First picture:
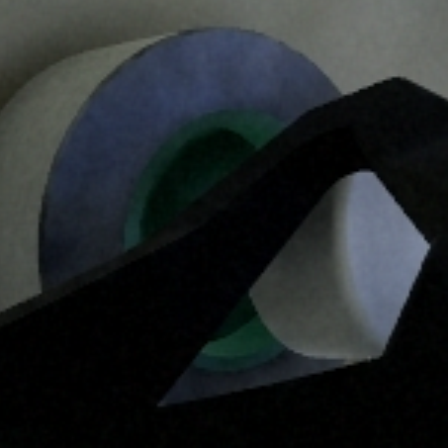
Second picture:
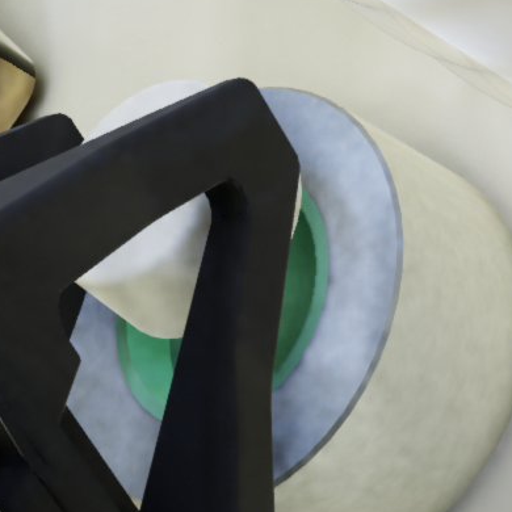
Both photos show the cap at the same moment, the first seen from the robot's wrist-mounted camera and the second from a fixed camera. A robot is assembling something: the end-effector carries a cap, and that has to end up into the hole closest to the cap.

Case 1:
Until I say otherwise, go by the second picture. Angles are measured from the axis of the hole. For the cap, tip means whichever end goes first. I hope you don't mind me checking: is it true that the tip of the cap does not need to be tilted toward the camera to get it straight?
Yes
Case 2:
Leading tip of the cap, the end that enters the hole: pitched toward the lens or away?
Toward the lens
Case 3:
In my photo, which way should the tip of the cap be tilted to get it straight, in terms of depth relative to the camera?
Away from the camera
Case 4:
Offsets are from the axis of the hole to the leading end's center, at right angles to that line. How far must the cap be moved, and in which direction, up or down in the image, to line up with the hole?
6.5 mm down
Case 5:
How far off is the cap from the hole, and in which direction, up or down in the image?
6.5 mm up
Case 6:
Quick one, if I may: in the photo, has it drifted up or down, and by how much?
Up, 6.5 mm
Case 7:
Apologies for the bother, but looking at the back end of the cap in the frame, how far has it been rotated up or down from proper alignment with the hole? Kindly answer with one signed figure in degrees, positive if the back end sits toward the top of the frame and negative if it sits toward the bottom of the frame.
+10°
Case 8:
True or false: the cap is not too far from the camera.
True
